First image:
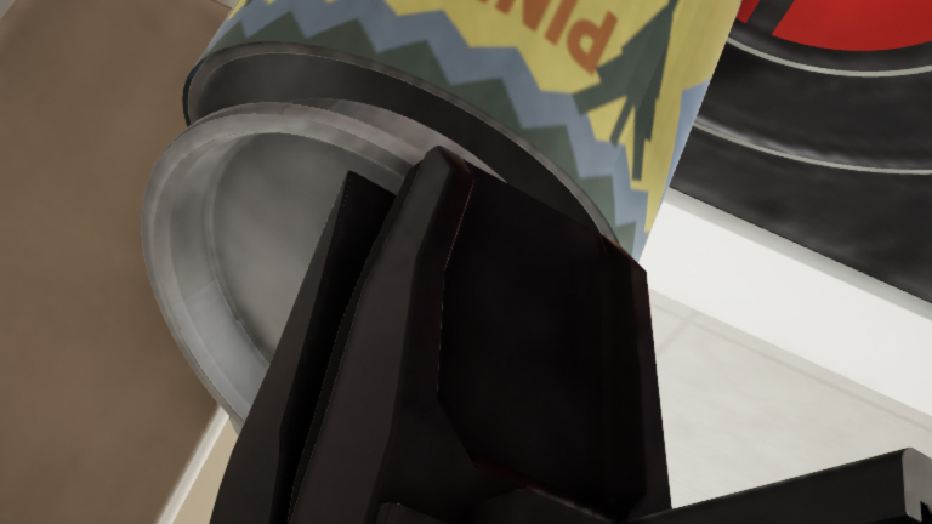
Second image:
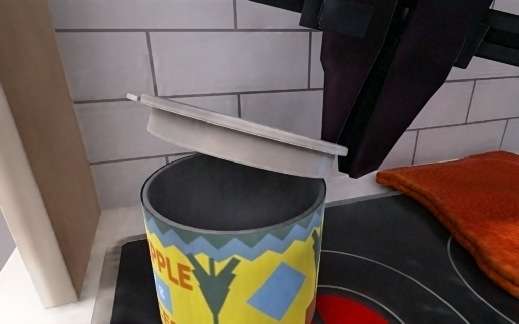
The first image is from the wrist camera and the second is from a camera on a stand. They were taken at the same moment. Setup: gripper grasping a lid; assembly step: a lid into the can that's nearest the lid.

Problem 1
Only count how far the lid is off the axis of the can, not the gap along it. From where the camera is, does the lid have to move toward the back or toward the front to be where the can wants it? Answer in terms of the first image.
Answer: back
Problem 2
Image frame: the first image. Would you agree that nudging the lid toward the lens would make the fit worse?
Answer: Yes
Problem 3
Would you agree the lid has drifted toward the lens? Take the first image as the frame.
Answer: Yes
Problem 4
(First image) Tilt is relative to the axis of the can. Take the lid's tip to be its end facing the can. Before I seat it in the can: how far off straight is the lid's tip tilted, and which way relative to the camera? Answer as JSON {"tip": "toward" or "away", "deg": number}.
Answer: {"tip": "away", "deg": 18.1}
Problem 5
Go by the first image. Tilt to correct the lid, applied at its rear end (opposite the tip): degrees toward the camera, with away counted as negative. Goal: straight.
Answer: -18.1°
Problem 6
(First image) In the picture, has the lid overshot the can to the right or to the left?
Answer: It has overshot to the right.
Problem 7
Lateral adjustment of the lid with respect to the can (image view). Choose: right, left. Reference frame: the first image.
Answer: Left
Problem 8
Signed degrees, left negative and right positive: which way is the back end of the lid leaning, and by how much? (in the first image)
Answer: -13.0°
